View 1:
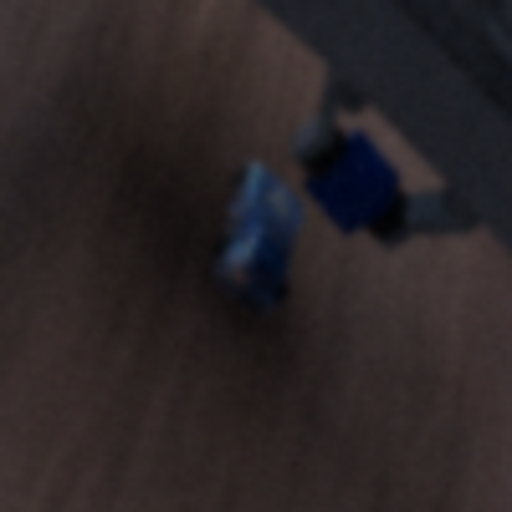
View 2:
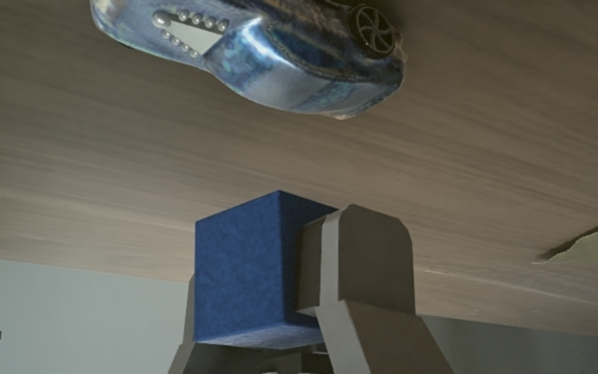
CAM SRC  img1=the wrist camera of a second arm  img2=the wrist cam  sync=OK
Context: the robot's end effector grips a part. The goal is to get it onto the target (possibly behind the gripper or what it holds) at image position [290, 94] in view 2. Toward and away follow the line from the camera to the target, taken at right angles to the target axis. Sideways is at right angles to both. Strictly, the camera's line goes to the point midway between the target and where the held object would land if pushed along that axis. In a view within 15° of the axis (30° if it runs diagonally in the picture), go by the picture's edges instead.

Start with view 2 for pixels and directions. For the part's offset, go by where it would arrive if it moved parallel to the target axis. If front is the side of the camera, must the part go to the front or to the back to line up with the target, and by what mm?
To the back, 4.5 mm.
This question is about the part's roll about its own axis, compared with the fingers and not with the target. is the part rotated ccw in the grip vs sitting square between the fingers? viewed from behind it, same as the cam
no
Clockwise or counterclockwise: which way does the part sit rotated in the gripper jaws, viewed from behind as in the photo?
Clockwise
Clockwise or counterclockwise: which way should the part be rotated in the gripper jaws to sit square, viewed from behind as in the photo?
Counterclockwise
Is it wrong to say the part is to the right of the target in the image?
Yes
